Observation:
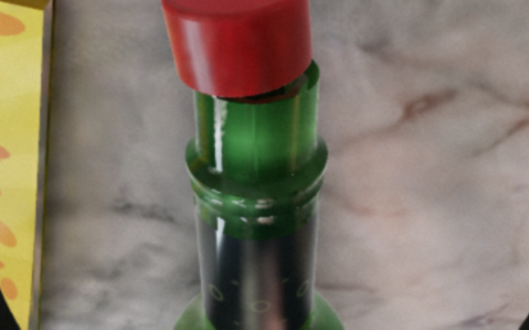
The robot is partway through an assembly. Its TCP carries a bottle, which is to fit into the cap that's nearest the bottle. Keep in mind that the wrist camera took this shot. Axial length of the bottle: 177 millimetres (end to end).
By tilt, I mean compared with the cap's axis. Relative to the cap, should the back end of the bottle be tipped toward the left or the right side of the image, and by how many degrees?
Toward the right side, 6 degrees

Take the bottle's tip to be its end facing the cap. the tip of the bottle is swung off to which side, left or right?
right

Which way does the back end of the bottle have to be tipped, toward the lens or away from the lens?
Away from the lens

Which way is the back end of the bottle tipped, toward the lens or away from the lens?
Toward the lens

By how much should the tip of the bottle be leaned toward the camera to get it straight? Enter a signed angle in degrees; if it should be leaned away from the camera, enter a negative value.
4°

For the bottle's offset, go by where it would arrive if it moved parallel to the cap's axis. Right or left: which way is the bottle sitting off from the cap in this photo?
right
